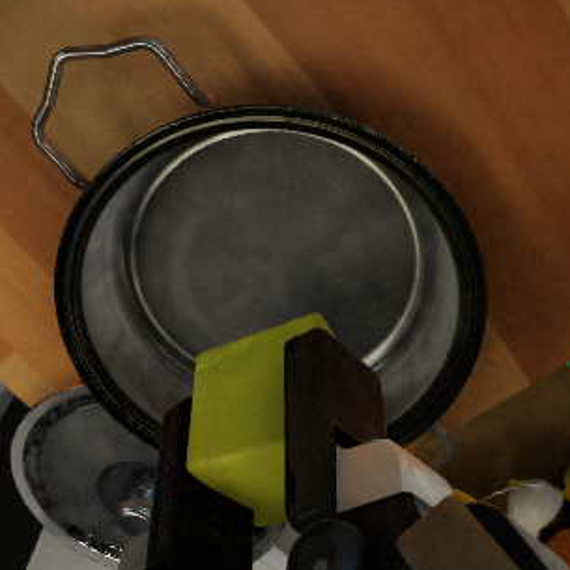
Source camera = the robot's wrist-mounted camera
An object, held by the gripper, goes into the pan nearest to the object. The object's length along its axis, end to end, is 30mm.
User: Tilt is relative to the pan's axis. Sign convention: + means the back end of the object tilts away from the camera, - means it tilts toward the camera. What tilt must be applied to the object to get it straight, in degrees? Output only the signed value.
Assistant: -14.5
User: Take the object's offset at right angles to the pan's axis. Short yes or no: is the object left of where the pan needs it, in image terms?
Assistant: No
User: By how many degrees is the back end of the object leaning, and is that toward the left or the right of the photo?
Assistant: 5.0°, toward the right.
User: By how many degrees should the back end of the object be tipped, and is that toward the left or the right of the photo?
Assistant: 5.0°, toward the left.
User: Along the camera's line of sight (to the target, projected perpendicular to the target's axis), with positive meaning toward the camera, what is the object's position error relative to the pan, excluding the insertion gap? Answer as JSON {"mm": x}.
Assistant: {"mm": -5.9}
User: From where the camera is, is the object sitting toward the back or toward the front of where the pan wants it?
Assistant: back
